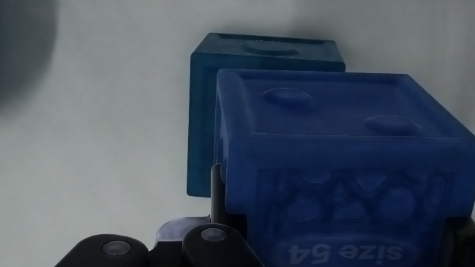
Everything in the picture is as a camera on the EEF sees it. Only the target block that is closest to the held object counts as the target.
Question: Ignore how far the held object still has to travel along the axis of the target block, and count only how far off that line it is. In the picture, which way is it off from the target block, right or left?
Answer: right

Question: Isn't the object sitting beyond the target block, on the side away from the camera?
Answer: No

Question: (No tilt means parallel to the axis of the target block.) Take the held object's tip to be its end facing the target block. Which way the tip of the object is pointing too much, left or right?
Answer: It points too much to the left.

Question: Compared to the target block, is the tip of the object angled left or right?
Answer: Left.

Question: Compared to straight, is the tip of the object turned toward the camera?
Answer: Yes

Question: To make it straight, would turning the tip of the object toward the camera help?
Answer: No
